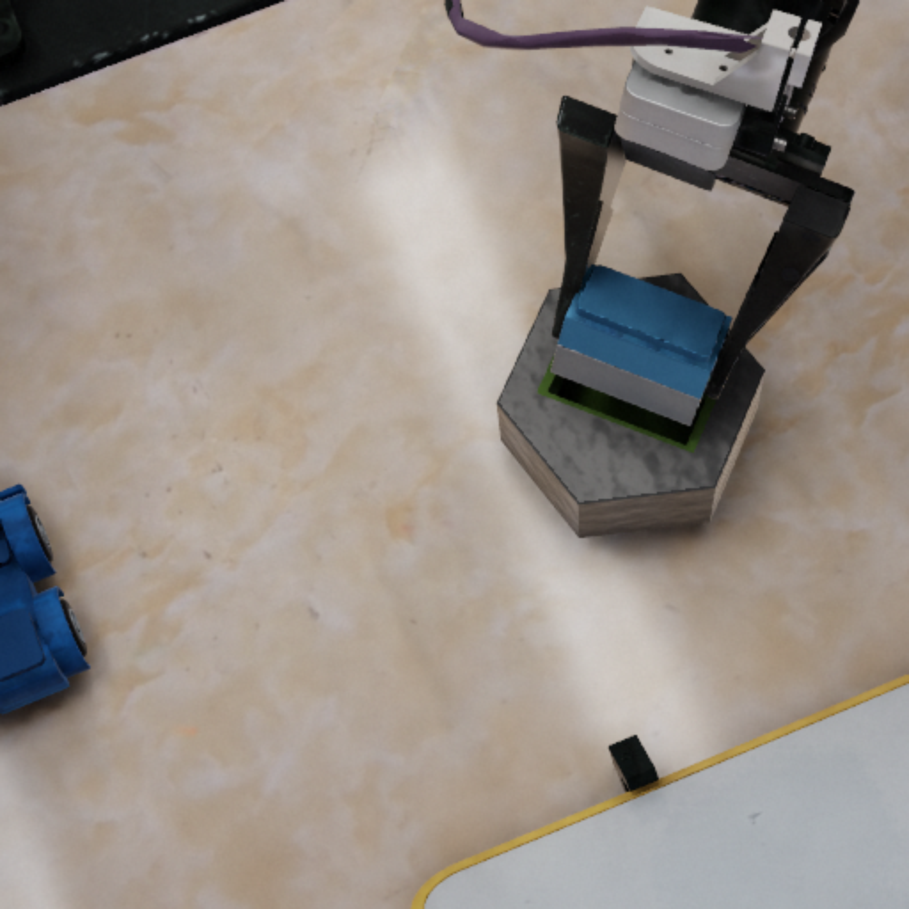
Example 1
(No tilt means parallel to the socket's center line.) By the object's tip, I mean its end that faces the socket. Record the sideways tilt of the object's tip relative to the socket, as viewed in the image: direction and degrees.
Left, 10°

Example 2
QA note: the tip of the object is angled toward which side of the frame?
Left

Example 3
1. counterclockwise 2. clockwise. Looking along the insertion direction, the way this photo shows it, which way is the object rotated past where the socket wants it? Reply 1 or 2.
1

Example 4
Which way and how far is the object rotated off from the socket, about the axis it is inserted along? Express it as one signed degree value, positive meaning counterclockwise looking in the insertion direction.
+2°

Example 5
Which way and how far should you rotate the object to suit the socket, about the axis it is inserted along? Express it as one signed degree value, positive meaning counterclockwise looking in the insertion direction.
-2°

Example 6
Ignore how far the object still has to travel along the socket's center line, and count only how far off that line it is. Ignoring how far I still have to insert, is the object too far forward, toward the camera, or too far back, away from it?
It's too far back.

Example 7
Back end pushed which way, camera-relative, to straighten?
Toward the camera.

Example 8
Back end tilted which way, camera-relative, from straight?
Away from the camera.
